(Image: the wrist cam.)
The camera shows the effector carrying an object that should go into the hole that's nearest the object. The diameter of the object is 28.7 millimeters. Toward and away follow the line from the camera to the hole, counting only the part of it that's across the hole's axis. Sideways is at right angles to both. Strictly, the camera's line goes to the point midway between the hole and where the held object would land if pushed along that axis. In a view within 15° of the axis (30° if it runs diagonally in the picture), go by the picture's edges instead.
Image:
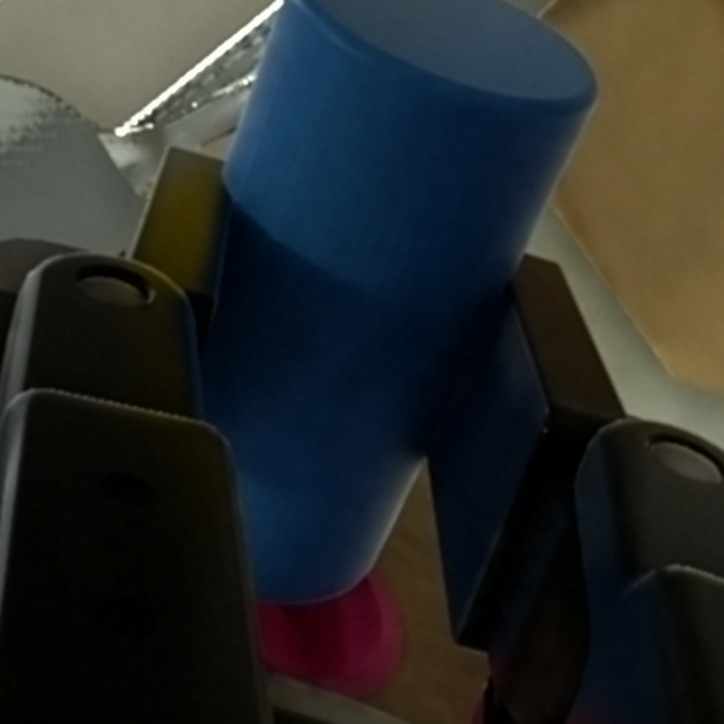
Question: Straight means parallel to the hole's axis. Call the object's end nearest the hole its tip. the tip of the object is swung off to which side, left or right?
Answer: right

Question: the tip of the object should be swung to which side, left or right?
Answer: left

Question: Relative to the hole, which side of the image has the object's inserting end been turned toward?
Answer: Right

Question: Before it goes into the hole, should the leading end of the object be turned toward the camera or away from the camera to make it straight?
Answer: toward

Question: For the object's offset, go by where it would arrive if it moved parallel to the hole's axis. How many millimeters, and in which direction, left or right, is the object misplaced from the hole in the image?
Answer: 5.1 mm, left

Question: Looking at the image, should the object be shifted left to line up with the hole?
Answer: No

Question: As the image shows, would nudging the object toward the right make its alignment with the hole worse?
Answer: No

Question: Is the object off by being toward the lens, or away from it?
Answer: Toward the lens, 2.5 mm.

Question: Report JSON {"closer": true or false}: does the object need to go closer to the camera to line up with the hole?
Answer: {"closer": false}

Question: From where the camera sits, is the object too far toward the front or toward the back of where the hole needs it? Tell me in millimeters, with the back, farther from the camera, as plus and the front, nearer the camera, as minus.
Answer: -2.5 mm
